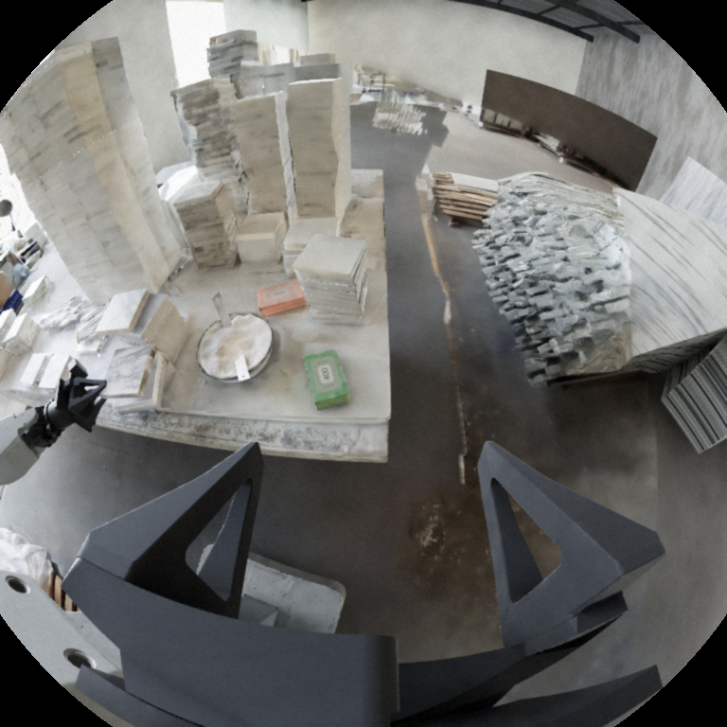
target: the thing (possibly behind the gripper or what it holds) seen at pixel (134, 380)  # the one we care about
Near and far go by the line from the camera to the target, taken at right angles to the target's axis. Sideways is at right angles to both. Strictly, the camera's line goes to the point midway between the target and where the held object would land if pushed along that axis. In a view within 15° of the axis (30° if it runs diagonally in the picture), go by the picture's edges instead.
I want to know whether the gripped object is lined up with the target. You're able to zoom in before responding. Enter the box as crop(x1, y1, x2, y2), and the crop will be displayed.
crop(90, 330, 190, 430)
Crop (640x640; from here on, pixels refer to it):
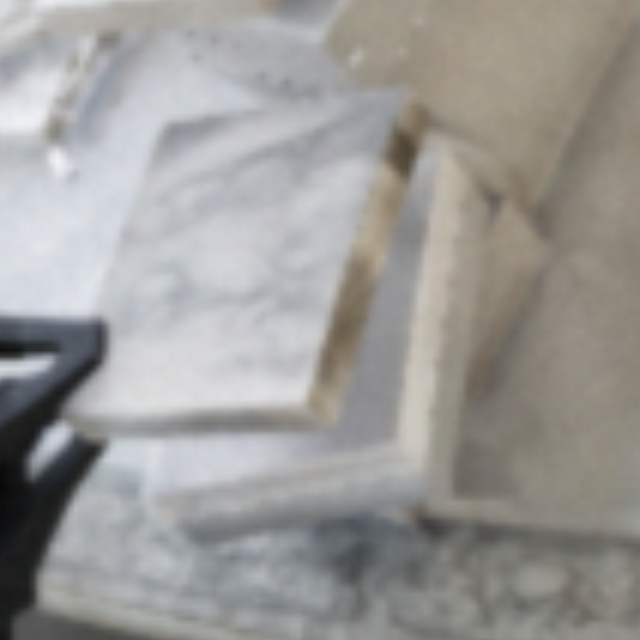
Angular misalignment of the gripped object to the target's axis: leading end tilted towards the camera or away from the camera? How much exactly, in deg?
Towards, 0.9°
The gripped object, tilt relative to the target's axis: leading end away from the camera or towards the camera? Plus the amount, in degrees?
Towards, 0.9°
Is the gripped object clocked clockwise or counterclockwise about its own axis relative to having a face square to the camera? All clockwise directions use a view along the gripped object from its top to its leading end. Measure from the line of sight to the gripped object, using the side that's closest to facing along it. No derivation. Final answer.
Counterclockwise
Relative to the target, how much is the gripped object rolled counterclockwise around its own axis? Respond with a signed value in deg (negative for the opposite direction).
-9.5
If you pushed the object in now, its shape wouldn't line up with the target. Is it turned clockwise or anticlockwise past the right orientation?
It's turned clockwise past it.
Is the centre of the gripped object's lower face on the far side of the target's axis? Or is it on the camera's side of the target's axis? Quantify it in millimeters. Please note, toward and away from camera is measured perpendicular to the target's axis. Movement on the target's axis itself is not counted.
Hard to tell from this view: probably between 19 mm to the camera's side and 6 mm to the camera's side. I'd look again from closer, or from another side.
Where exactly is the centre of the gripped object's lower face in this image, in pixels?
(253, 278)
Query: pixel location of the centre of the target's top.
(287, 321)
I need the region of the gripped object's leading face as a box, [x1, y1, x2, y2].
[86, 116, 432, 442]
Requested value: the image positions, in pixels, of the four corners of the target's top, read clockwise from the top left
(193, 219), (443, 147), (402, 440), (138, 501)
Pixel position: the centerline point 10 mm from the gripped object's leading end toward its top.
(233, 259)
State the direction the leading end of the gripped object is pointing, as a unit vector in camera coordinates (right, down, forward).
[0.01, 0.56, 0.83]
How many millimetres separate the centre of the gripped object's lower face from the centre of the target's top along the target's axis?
27 mm
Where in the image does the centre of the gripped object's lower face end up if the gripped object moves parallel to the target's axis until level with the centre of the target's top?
(303, 328)
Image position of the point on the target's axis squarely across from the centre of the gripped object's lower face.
(237, 271)
